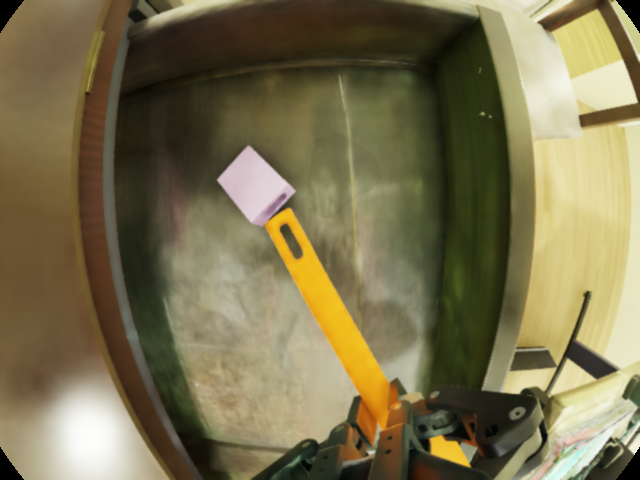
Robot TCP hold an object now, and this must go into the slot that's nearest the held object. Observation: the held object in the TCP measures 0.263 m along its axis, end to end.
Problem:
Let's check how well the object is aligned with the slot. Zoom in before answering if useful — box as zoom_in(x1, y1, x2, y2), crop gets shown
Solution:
zoom_in(220, 160, 360, 300)
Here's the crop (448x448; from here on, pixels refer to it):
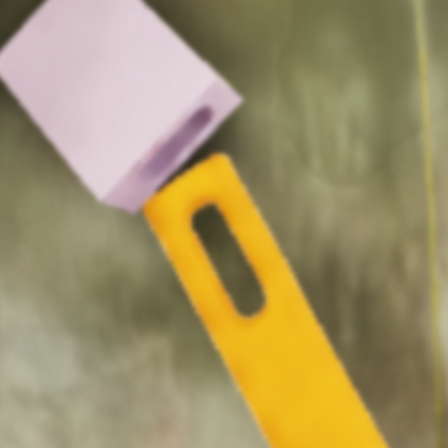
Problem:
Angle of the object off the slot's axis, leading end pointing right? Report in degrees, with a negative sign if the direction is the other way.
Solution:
13
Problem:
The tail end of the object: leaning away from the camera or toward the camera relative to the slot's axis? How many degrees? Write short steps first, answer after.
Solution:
If it were straight, the object would be seen about 62° from end-on
It's seen about 68° from end-on
Its tail end leans 68 - 62 = 6° away from the camera, so its leading end points toward the camera
Final answer: Away, 6°
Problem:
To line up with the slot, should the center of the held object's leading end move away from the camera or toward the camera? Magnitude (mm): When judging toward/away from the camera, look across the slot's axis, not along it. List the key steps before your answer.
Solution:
Leading end at [181, 177], slot at [176, 144]
Gap along the axis ≈ 7.2 mm
Pushed straight in, it lands at [161, 155]
Its miss has a component of 2.2 px toward the camera
Scale that way ≈ 2.33 px/mm
Offset = 2.2 / 2.33 = 0.9 mm
Final answer: Away, 0.9 mm
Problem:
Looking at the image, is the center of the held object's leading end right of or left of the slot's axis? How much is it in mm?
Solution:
Left, 3.9 mm
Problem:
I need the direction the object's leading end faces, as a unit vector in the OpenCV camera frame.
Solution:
[-0.49, -0.84, 0.22]
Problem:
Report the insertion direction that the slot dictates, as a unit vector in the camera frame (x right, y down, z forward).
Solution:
[-0.66, -0.69, 0.30]
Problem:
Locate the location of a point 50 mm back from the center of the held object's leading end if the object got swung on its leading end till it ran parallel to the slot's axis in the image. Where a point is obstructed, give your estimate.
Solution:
[340, 353]
